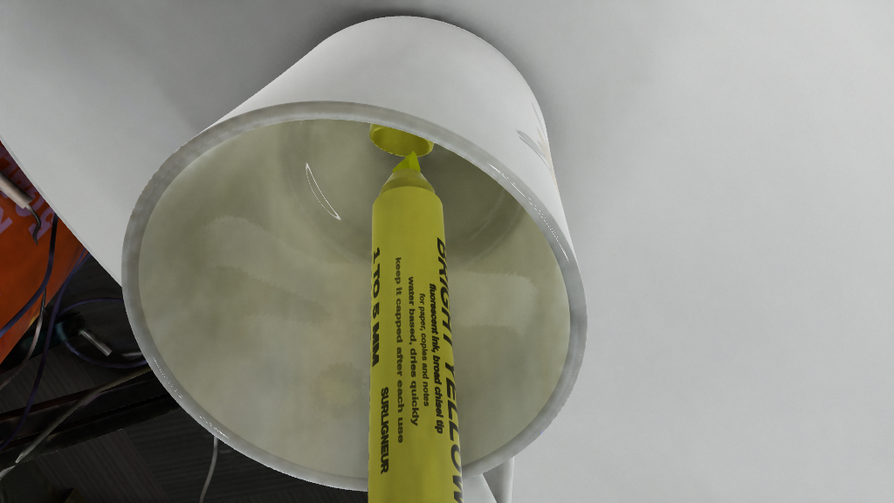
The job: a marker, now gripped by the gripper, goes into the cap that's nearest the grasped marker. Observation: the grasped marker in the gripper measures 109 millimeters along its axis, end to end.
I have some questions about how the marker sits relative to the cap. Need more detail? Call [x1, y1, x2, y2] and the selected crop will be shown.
[270, 50, 520, 300]
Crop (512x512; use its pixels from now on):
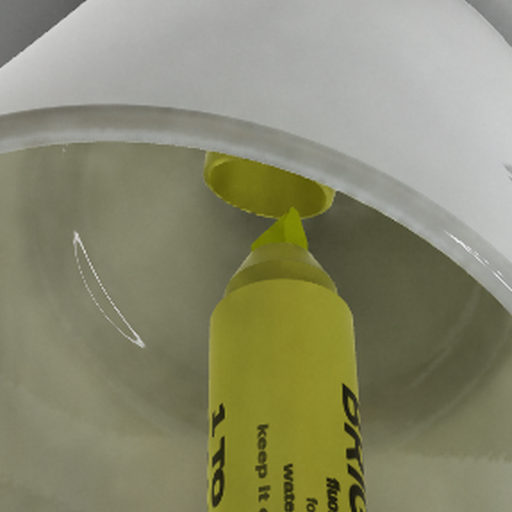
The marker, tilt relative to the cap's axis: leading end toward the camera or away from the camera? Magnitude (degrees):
away, 18°
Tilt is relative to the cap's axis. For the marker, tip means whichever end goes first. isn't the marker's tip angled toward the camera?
no
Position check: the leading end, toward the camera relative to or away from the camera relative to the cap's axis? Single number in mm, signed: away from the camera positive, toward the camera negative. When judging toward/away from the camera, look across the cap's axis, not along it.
-8.3
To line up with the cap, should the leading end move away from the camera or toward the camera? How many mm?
away, 8.3 mm
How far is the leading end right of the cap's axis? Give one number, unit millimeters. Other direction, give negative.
2.4
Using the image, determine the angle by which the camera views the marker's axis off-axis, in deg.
48°
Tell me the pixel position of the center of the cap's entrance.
[267, 189]
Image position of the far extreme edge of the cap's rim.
[262, 214]
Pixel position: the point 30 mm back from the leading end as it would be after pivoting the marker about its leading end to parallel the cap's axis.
[229, 456]
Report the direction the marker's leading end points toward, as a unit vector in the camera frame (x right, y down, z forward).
[-0.05, -0.81, 0.58]
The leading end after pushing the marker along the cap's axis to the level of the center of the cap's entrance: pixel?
[293, 163]
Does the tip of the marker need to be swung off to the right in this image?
Yes.
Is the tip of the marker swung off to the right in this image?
No.
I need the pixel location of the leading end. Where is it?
[282, 215]
